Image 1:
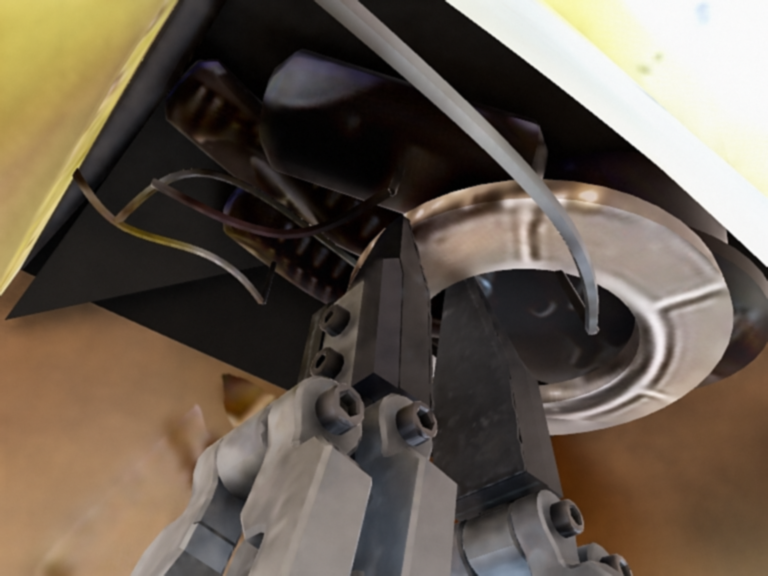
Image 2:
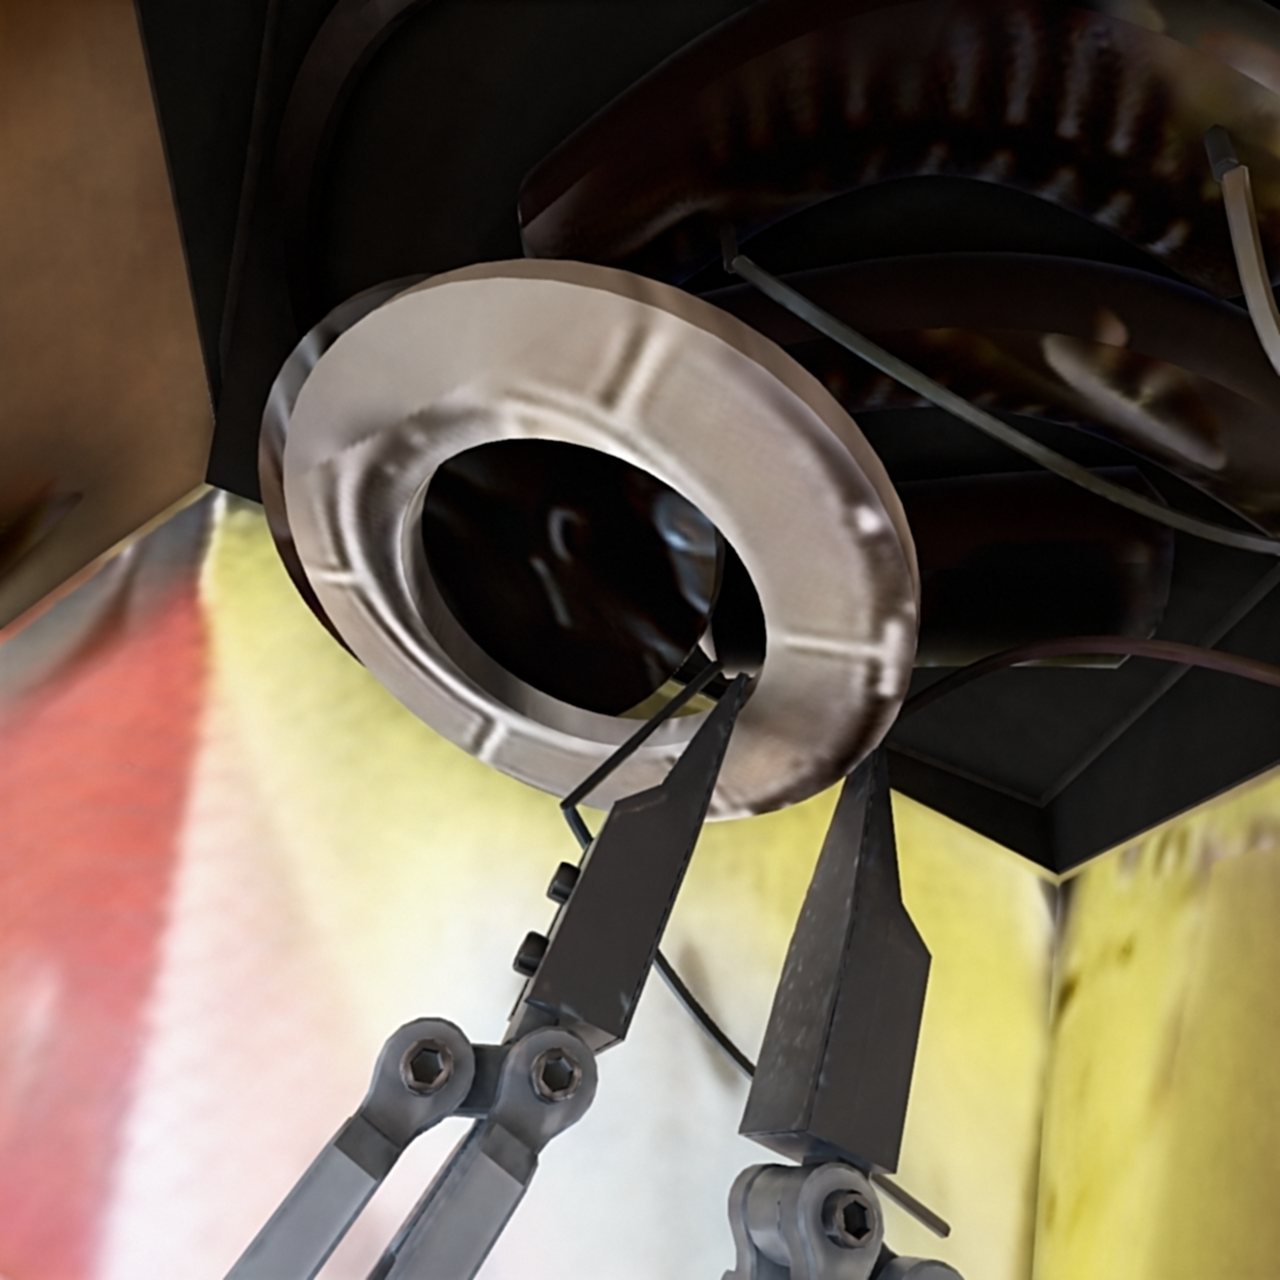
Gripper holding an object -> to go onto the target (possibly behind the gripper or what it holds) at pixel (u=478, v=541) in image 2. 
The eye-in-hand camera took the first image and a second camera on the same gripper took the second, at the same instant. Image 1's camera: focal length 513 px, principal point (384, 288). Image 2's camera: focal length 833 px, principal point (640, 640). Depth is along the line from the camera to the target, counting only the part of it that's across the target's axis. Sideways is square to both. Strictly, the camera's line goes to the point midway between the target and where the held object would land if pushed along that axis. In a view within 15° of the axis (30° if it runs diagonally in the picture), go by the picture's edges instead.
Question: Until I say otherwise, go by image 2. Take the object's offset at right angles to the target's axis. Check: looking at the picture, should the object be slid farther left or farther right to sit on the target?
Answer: Farther left

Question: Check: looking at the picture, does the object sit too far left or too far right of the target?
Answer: Too far right

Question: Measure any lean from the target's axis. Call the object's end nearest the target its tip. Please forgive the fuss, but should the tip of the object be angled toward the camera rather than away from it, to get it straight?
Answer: No

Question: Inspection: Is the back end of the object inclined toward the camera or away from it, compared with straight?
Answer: The back end is inclined 11° away from the camera.

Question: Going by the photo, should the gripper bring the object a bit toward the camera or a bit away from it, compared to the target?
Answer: A bit away from the camera, 15.1 mm.
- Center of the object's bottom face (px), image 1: (519, 327)
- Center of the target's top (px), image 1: (596, 327)
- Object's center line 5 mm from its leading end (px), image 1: (520, 341)
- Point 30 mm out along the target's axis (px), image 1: (589, 415)
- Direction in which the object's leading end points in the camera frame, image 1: [0.15, -0.72, 0.67]
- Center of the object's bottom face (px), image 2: (590, 588)
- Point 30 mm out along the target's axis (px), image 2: (400, 624)
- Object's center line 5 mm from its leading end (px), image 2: (579, 607)
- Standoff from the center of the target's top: 12.7 mm
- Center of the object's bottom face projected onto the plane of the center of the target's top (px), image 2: (611, 554)
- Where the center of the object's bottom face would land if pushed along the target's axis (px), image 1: (525, 293)

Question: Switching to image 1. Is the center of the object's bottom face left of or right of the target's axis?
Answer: Left

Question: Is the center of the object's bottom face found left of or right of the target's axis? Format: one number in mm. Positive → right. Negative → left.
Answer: -21.7
